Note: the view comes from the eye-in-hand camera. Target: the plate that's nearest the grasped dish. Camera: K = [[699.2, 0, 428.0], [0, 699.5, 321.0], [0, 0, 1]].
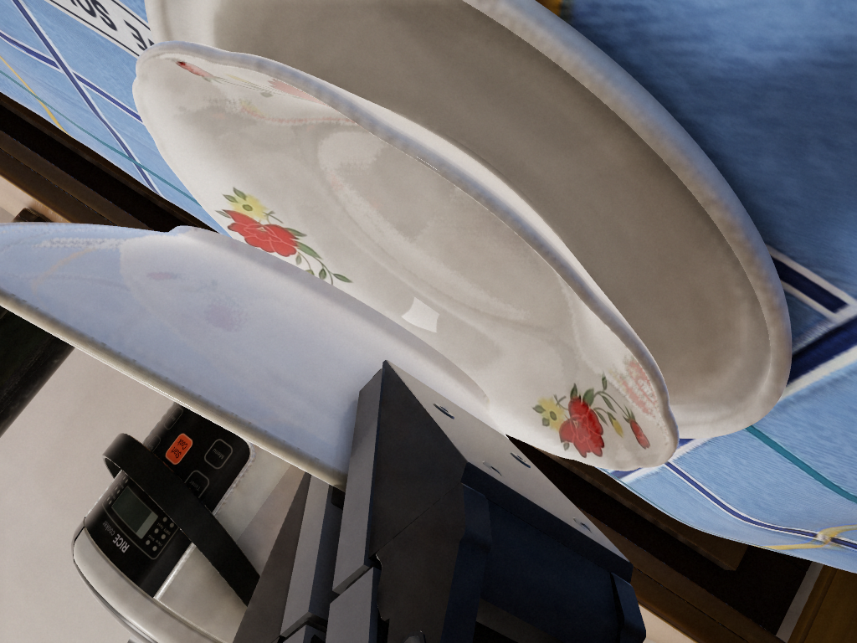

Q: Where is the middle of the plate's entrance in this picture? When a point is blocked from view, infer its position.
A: [387, 297]
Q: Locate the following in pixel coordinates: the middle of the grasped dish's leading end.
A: [332, 327]
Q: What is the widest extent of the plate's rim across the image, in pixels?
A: 641 px
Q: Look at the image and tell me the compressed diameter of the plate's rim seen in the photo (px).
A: 181 px
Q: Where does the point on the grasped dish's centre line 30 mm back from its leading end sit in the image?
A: [275, 427]
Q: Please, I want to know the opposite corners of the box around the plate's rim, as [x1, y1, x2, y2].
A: [138, 59, 662, 466]
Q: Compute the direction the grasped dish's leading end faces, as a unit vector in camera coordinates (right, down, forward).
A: [0.46, -0.86, 0.23]
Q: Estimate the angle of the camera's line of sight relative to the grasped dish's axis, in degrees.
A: 81°
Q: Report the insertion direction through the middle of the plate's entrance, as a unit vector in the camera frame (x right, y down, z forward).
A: [0.56, -0.79, 0.27]
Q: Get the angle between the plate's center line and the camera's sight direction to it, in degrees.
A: 75°
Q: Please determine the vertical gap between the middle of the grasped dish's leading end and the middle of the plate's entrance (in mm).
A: 20.1 mm
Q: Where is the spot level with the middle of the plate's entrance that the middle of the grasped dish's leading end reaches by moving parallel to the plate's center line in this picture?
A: [376, 270]
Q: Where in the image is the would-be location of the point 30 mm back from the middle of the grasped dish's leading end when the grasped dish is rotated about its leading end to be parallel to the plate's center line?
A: [263, 419]
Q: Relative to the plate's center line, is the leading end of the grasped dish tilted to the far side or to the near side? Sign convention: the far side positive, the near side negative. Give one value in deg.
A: -1
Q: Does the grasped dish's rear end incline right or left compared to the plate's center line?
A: right
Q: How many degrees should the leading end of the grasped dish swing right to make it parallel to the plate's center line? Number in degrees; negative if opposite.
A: 7
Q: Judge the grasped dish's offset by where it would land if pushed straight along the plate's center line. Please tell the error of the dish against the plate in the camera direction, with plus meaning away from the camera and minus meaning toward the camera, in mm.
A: -15.8 mm
